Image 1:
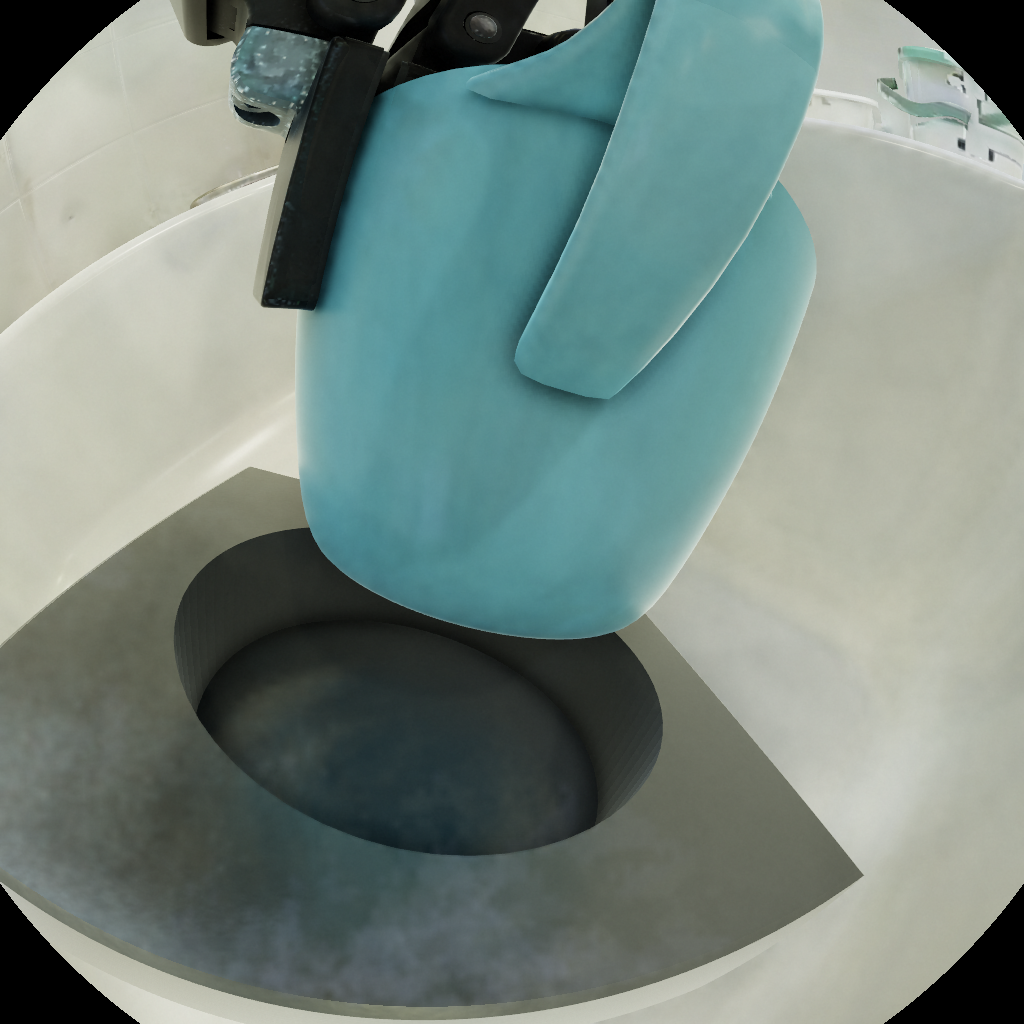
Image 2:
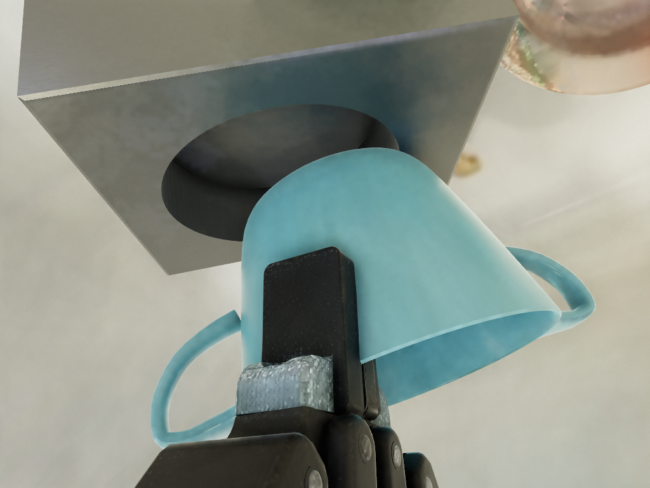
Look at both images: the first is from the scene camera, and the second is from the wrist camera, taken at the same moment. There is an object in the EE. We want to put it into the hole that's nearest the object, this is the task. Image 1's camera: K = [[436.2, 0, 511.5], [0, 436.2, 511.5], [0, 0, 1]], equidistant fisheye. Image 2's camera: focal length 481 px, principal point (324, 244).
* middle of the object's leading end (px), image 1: (477, 563)
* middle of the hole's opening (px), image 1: (431, 628)
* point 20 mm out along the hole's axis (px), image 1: (462, 517)
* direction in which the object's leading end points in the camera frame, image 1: [-0.25, 0.96, 0.14]
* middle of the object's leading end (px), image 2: (334, 205)
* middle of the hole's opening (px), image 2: (285, 186)
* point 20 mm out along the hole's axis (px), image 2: (295, 237)
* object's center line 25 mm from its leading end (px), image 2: (358, 266)
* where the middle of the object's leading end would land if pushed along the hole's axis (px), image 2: (330, 190)
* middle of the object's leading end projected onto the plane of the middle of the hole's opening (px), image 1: (468, 592)

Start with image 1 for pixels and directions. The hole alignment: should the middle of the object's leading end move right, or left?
left

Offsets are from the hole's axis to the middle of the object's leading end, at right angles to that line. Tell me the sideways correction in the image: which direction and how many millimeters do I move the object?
Left, 4.7 mm

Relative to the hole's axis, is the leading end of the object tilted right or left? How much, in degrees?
3 degrees right

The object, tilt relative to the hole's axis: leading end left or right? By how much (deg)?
3 degrees right

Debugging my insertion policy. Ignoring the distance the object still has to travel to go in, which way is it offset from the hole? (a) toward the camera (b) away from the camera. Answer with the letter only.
b

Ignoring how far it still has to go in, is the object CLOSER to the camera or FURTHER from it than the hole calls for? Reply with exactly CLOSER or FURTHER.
FURTHER

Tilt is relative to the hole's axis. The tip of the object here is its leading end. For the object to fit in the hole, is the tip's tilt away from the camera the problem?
No

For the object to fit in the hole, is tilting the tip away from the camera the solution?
Yes

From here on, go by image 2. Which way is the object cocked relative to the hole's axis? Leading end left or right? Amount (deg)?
7 degrees left

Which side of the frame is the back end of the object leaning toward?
Right

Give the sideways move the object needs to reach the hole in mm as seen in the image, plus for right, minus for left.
-15.5 mm
